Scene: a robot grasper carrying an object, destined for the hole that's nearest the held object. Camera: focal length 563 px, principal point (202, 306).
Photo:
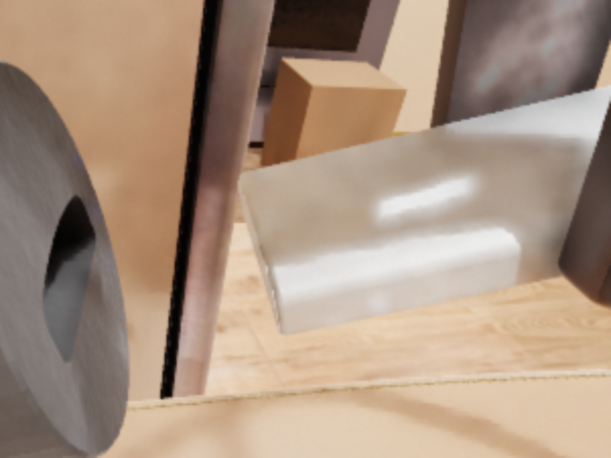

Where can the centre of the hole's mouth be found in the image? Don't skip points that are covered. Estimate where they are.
(71, 262)
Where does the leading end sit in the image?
(253, 238)
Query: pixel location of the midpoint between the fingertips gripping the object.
(562, 196)
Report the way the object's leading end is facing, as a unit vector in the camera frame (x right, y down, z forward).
[-0.97, 0.22, 0.06]
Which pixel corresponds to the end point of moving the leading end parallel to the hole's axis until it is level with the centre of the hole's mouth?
(72, 279)
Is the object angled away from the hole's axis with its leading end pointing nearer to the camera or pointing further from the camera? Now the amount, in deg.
2 deg nearer
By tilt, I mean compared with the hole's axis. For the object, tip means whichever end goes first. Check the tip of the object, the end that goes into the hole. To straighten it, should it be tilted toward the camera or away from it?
Away from it
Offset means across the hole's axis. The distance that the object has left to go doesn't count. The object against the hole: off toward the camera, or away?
toward the camera
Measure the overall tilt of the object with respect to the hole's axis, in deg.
2
